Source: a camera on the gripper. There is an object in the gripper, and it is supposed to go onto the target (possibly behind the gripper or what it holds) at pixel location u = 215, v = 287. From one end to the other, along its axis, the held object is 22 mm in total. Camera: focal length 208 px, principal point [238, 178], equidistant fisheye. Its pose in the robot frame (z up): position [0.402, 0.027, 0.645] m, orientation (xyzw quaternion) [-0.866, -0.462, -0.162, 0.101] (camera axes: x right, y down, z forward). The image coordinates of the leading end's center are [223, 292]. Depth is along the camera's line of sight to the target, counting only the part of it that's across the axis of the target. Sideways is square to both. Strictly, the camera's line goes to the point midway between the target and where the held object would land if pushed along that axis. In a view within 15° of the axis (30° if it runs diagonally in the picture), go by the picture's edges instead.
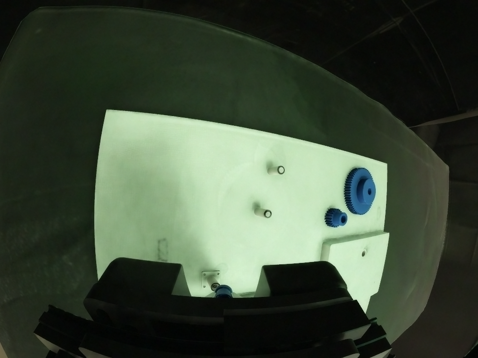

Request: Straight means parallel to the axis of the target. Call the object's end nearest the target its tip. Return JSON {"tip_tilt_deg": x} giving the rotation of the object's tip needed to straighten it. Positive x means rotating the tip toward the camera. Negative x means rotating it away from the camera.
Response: {"tip_tilt_deg": 9.5}

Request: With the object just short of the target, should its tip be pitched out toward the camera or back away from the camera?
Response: Out toward the camera

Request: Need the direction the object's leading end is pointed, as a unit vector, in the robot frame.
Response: [0.19, 0.25, -0.95]

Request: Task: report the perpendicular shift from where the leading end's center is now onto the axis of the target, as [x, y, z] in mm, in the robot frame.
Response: [-2.0, -3.0, 0.0]

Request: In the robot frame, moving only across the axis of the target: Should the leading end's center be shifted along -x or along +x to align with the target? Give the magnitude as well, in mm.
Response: 2 mm -x

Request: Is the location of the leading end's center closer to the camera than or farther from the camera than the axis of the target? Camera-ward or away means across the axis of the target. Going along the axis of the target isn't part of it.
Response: Farther

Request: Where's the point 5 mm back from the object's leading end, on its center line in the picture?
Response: [223, 294]

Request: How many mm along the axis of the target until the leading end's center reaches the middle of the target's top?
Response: 10 mm

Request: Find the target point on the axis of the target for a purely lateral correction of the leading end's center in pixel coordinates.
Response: [219, 292]

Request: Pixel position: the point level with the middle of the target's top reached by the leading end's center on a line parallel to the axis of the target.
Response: [219, 286]
